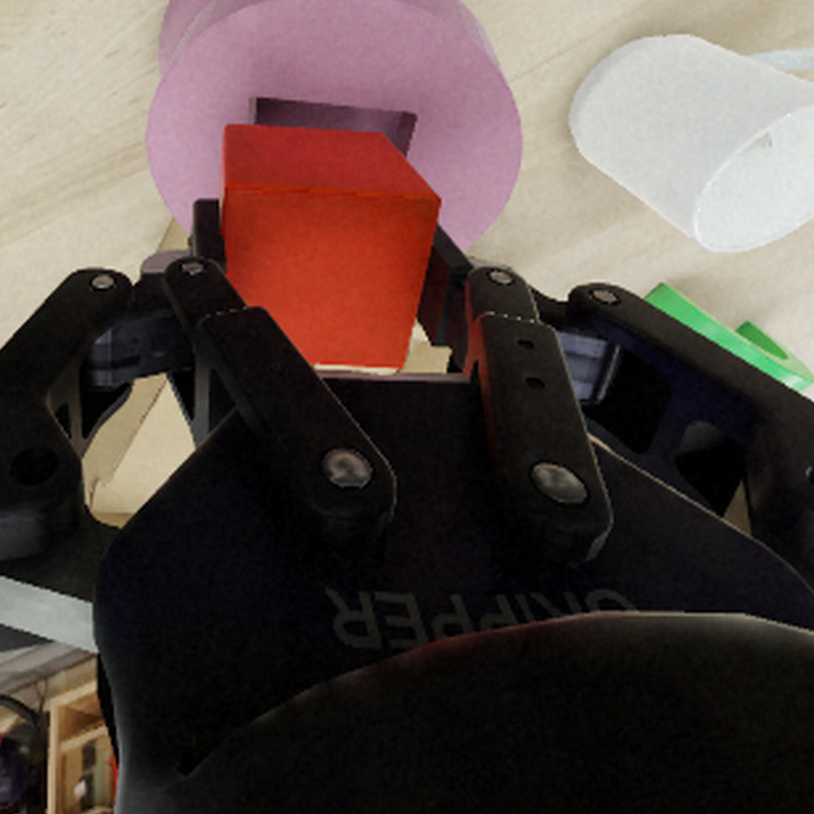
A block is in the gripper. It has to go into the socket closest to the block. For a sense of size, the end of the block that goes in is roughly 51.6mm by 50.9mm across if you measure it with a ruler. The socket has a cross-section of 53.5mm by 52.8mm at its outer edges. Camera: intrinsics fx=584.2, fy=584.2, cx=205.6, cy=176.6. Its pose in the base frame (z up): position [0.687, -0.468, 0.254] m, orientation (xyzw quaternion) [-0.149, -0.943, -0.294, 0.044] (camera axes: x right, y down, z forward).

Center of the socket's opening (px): (320, 169)
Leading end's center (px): (295, 200)
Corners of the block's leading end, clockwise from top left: (223, 121), (385, 131), (360, 271), (213, 262)
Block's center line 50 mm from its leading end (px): (317, 280)
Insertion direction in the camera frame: [0.19, -0.62, 0.76]
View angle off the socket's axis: 37 degrees
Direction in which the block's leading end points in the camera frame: [0.03, -0.37, 0.93]
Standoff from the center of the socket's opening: 14.7 mm
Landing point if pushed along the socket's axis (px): (298, 173)
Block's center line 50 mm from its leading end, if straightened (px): (280, 321)
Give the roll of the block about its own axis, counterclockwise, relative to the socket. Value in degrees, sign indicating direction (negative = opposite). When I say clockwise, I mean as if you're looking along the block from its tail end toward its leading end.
-1
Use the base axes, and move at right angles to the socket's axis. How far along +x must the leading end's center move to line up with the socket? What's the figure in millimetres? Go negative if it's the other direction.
-7.3
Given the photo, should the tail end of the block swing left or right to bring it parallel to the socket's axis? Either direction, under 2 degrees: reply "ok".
Left
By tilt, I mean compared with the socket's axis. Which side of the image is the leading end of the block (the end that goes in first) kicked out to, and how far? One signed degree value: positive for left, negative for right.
10°
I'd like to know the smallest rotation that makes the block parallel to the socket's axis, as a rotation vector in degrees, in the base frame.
[-13, 13, 5]
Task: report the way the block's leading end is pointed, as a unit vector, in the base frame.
[-0.14, 0.25, -0.96]
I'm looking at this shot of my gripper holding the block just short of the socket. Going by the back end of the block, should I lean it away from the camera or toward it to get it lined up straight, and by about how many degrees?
Away from the camera, 17°
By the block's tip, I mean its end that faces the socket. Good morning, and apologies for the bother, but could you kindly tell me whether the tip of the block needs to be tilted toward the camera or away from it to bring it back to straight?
Toward
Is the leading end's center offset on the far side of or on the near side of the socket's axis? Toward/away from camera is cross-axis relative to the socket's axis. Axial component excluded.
Far side
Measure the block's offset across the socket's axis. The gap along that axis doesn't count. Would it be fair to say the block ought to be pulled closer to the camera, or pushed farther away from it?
pulled
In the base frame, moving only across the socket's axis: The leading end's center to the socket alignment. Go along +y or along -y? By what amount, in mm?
-y, 0.7 mm
